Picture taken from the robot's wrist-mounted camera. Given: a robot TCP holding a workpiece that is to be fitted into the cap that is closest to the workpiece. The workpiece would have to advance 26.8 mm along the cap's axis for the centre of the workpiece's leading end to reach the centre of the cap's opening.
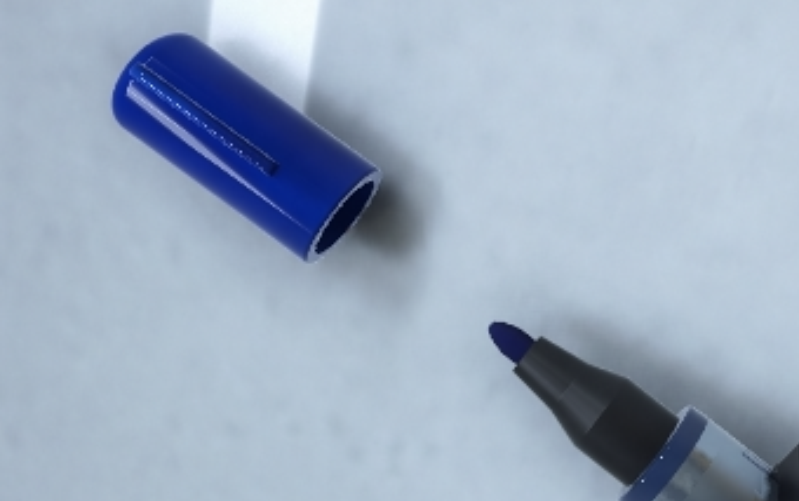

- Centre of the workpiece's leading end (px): (489, 324)
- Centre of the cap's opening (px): (344, 217)
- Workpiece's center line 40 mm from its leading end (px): (700, 489)
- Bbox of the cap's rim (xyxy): [314, 180, 373, 253]
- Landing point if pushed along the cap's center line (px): (340, 214)
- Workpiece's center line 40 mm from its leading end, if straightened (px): (703, 480)

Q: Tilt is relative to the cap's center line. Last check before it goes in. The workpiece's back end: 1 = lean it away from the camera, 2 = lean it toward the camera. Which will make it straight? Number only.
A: 1

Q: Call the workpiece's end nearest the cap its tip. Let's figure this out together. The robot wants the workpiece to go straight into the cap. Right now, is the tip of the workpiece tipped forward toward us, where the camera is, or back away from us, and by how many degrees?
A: Back away from us, 3.9 degrees.

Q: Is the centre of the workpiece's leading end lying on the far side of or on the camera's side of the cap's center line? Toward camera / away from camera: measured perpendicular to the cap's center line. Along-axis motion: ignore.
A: Camera's side

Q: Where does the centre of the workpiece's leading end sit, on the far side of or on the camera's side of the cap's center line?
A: Camera's side

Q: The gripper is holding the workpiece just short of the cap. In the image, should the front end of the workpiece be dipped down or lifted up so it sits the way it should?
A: down

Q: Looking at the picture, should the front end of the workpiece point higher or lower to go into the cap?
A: lower
